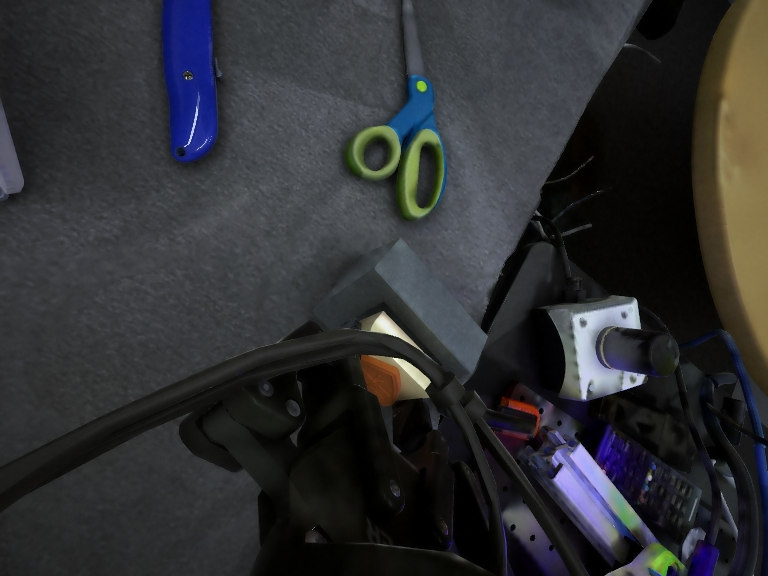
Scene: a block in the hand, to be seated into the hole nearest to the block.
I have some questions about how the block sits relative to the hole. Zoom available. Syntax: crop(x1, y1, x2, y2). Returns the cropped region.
crop(300, 220, 530, 450)
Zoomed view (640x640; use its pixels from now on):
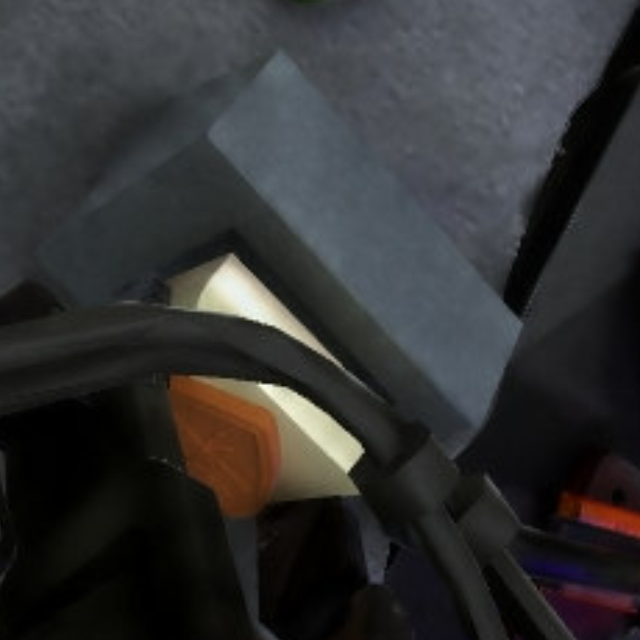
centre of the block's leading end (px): [238, 362]
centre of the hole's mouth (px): [244, 345]
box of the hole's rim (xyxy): [109, 226, 399, 441]
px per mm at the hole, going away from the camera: 2.4
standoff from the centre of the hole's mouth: 7 mm
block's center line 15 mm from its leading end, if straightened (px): [203, 414]
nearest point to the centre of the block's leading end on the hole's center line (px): [229, 368]
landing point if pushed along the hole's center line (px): [253, 339]
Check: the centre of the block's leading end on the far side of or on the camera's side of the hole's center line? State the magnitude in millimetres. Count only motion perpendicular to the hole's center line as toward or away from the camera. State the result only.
4 mm to the camera's side
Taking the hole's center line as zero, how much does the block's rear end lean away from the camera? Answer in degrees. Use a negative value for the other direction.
0
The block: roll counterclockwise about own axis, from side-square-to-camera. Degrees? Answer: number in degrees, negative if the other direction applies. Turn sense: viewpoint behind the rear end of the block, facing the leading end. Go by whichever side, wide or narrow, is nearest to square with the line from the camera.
-27
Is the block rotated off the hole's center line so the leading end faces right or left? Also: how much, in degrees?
4° left
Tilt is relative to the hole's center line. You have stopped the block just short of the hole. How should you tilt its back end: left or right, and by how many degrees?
Left, 4°
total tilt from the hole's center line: 4°
